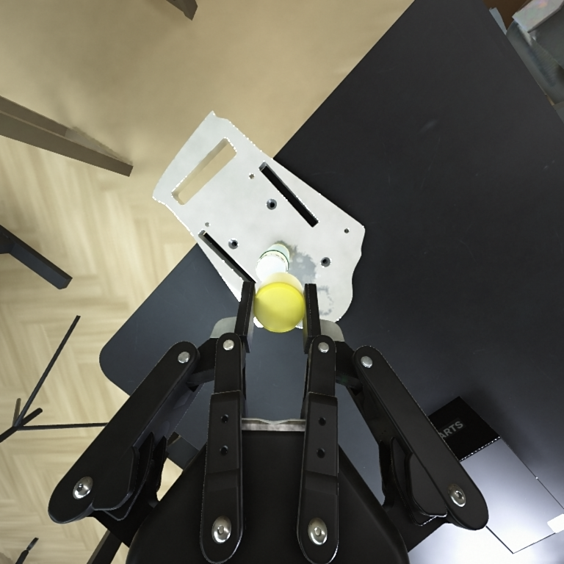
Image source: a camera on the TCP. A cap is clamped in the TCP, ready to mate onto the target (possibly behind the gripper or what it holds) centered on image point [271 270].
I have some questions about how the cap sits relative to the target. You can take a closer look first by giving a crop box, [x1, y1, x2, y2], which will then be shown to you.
[230, 240, 330, 340]
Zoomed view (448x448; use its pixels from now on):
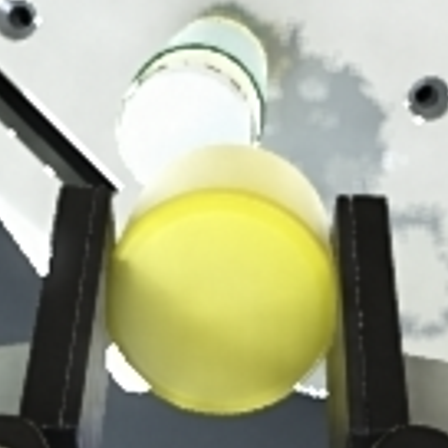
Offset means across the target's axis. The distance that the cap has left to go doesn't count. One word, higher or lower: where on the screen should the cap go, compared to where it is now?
higher
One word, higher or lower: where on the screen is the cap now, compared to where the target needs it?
lower
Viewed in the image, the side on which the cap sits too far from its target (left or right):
Right
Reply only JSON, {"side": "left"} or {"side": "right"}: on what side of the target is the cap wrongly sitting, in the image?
{"side": "right"}
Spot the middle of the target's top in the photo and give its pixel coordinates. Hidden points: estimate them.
(185, 135)
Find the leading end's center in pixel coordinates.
(228, 241)
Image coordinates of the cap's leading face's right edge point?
(329, 242)
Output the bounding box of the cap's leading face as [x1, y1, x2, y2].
[129, 143, 328, 334]
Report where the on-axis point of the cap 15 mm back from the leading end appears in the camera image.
(224, 272)
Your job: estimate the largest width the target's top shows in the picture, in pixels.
133
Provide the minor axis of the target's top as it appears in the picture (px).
128
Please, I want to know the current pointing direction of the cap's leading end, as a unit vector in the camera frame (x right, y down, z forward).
[0.03, -0.24, 0.97]
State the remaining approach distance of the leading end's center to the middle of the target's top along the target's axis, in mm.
Unclear when looking along the axis: roughly 29 to 49 mm. A look from the side would settle it.
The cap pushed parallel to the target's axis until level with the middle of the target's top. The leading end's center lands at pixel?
(235, 192)
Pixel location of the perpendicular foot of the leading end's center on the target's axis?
(168, 174)
